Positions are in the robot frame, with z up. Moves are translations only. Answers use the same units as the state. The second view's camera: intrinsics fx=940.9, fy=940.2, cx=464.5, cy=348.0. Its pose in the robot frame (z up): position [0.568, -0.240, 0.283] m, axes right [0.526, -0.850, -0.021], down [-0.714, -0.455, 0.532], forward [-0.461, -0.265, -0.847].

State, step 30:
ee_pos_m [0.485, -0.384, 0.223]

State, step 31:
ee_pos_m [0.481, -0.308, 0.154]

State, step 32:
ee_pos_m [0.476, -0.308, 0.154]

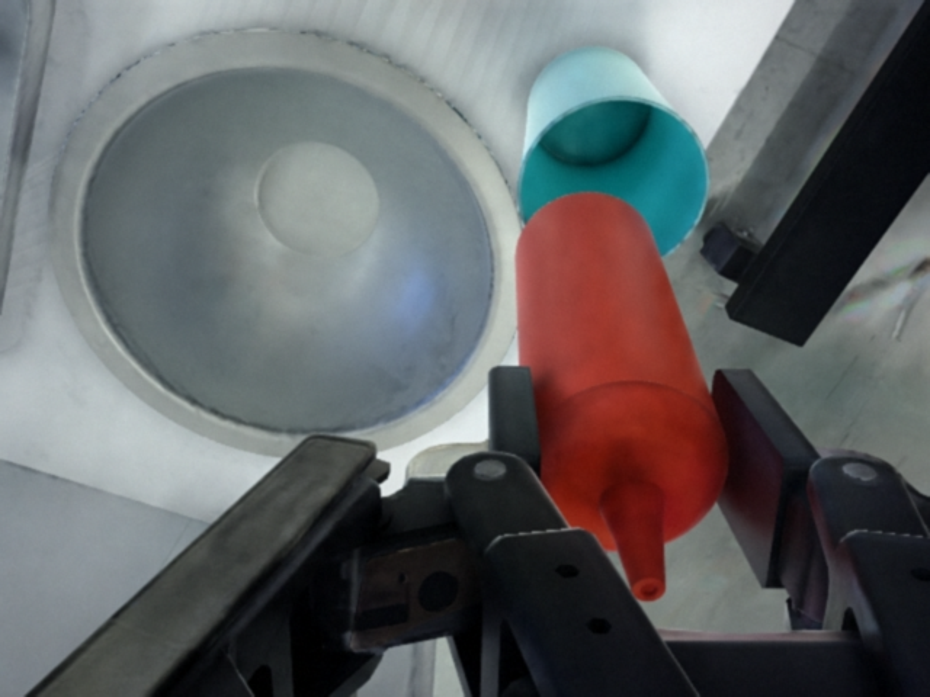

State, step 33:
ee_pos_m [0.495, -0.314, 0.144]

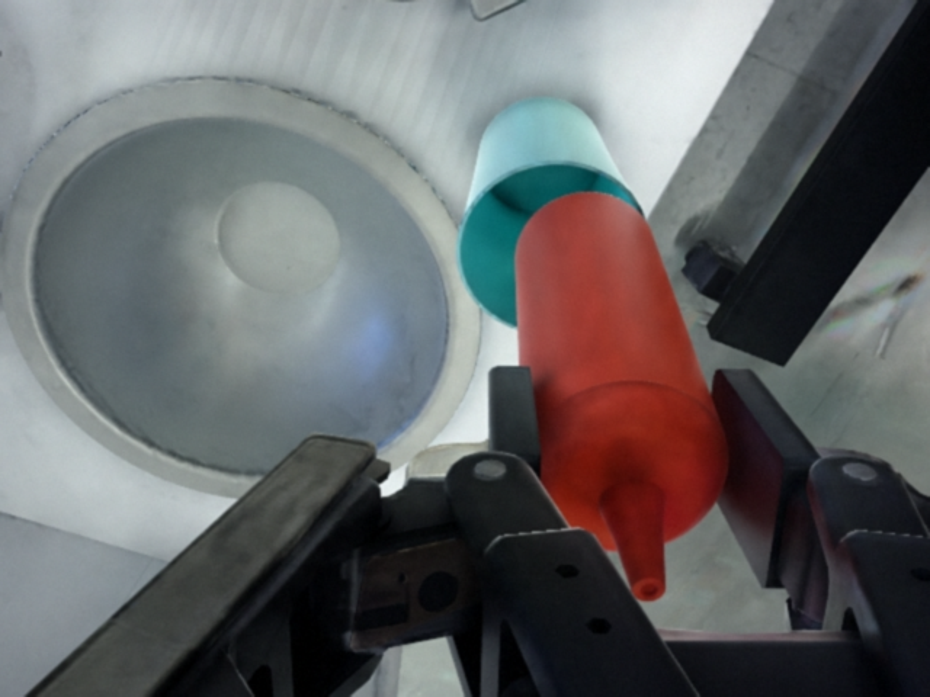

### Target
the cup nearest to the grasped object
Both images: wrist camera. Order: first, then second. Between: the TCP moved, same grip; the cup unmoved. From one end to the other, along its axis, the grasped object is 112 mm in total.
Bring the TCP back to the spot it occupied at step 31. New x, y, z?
[0.481, -0.308, 0.154]
